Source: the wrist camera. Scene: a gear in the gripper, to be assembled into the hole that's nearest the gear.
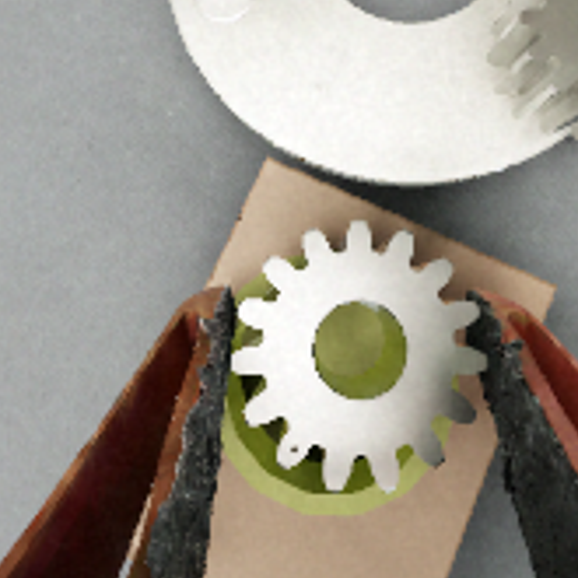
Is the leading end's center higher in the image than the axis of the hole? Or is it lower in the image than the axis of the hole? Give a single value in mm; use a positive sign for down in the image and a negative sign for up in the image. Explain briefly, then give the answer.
Leading end at [348, 337], hole at [330, 377]
Gap along the axis ≈ 2.8 mm
Pushed straight in, it lands at [348, 335]
Its miss has a component of 42.7 px up in the image
Scale that way ≈ 4.9 px/mm
Offset = 42.7 / 4.9 = 8.7 mm
Final answer: -8.7
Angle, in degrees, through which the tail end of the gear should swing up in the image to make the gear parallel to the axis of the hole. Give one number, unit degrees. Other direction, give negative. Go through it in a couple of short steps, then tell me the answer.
Leading end at [348, 337]
20 mm back along its center line: [357, 346]
If it were straight, that would be at [349, 358]
The difference has a component of 11.9 px up in the image
At about 6.08 px/mm, that's 11.9 / 6.08 = 2.0 mm
Its tail end leans asin(2.0 / 20) = 6° that way, so its leading end points down in the image
Final answer: -6
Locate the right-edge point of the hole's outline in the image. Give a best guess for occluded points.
[439, 378]
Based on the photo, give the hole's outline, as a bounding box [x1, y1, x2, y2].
[225, 269, 439, 494]
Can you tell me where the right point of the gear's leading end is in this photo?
[448, 337]
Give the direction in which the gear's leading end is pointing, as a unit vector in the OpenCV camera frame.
[-0.04, 0.26, 0.97]
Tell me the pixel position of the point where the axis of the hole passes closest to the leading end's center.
[330, 381]
